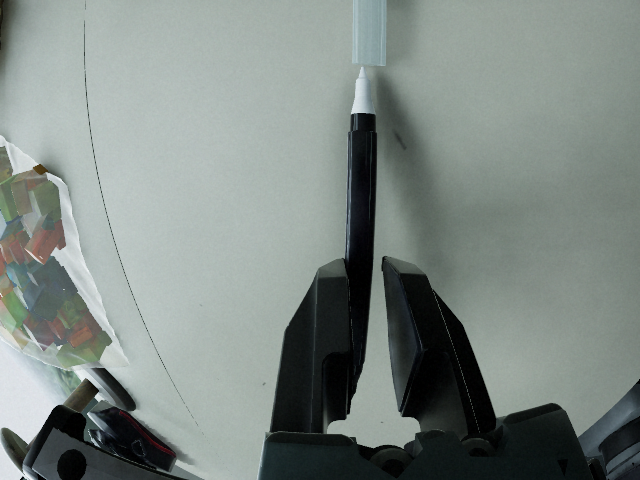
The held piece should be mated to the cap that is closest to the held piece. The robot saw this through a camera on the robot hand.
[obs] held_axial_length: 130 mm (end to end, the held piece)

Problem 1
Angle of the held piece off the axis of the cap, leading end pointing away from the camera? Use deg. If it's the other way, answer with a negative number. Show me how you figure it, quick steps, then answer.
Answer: If it were straight, the held piece would be seen about 87° from end-on
It's seen about 70° from end-on
Its tail end leans 87 - 70 = 17° toward the camera, so its leading end points away from the camera
=> 17
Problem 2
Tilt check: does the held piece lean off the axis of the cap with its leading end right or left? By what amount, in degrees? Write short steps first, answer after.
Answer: Leading end at [363, 66]
50 mm back along its center line: [361, 213]
If it were straight, that would be at [357, 202]
The difference has a component of 4.2 px right
At about 2.81 px/mm, that's 4.2 / 2.81 = 1.5 mm
Its tail end leans asin(1.5 / 50) = 2° that way, so its leading end points left
=> Left, 2°
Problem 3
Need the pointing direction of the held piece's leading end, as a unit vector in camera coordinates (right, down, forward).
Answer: [0.01, -0.97, -0.23]
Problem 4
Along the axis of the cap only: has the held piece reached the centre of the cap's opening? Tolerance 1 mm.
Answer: Yes
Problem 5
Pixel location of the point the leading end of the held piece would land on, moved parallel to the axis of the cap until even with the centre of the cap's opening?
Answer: [363, 64]
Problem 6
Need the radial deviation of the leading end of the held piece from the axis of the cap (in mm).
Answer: 2.9 mm
